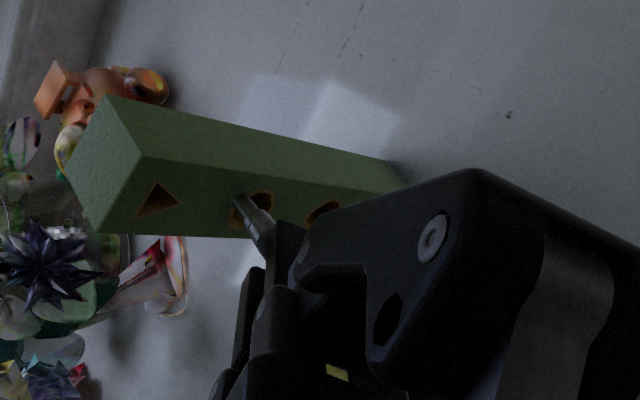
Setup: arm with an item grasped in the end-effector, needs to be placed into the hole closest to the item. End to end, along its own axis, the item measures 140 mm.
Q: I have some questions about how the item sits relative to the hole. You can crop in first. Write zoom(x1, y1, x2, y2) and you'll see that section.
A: zoom(170, 140, 310, 280)
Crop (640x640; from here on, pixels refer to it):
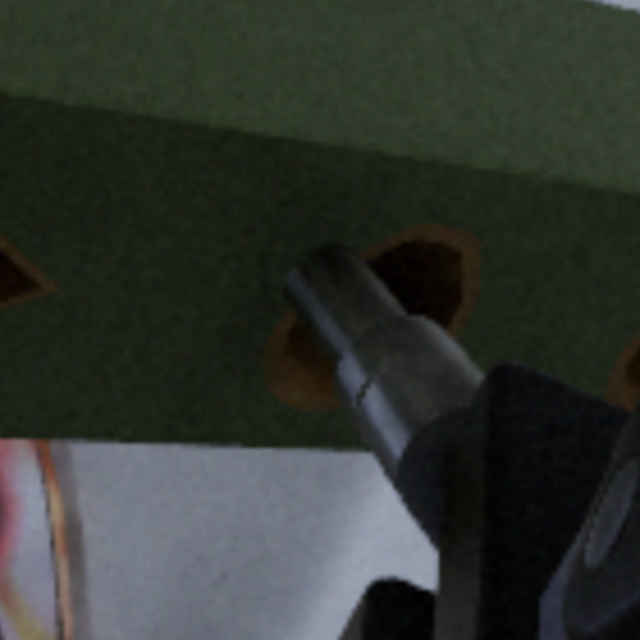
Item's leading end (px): (321, 277)
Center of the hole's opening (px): (378, 318)
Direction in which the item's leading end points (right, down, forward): [-0.51, -0.54, 0.67]
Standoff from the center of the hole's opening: 2.9 mm
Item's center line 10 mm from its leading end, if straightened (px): (390, 375)
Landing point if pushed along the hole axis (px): (302, 249)

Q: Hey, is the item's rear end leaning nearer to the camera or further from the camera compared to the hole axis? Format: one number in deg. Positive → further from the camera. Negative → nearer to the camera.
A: -12

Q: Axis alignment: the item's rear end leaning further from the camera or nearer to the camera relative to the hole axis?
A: Nearer

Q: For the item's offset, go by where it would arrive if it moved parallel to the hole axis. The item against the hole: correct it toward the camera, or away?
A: away

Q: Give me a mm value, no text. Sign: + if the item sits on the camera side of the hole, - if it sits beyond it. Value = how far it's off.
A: 13.0

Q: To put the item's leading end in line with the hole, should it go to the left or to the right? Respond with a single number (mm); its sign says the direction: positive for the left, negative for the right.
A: -1.6
